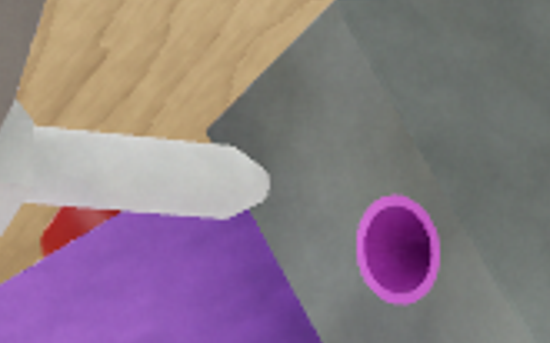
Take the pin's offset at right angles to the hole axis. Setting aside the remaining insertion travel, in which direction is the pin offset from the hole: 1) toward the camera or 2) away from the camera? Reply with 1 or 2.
2

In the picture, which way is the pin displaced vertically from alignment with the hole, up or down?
Up

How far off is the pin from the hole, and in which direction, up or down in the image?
6.9 mm up

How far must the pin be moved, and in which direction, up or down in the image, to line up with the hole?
6.9 mm down

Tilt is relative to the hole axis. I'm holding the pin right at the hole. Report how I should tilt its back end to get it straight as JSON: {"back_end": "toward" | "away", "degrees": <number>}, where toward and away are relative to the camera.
{"back_end": "away", "degrees": 2}

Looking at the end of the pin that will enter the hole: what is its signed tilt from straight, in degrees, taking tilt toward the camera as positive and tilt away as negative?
-2°

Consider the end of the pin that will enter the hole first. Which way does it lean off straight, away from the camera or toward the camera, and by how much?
Away from the camera, 2°

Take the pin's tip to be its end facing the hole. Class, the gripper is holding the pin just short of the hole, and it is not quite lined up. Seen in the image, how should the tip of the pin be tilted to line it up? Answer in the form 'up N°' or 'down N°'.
up 8°
